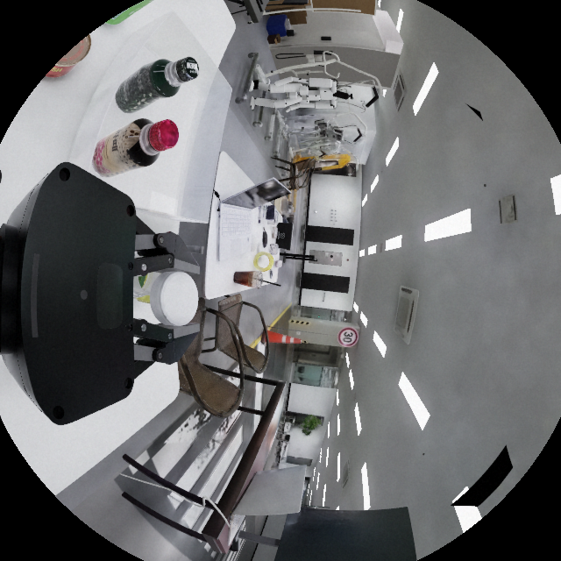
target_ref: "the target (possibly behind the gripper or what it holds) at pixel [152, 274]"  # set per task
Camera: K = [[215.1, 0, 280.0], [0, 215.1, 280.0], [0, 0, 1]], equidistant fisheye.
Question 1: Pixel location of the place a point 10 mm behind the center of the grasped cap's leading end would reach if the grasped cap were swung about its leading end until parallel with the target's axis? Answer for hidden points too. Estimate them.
(180, 300)

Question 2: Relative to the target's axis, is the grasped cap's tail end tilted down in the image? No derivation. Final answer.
No

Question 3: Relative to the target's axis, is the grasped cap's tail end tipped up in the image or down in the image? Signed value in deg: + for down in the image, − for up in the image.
-7

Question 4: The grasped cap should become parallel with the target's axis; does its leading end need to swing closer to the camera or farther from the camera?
Closer

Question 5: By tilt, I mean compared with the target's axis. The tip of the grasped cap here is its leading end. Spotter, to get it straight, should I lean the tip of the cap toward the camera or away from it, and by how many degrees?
Toward the camera, 9°

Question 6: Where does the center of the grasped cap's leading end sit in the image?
(170, 298)

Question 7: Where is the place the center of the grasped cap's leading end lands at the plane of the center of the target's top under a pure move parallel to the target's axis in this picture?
(147, 293)

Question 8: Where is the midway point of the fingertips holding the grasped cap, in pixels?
(185, 298)

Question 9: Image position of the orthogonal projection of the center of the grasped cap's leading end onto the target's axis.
(175, 277)

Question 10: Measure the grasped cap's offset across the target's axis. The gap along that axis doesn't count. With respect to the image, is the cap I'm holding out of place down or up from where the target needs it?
down

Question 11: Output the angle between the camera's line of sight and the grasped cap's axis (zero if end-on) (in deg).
42

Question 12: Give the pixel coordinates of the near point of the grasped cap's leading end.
(149, 296)

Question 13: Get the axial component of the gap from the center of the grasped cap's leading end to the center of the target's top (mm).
26

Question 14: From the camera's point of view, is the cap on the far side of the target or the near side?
The near side

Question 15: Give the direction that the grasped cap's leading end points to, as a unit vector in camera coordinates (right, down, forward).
[-0.95, 0.04, 0.32]
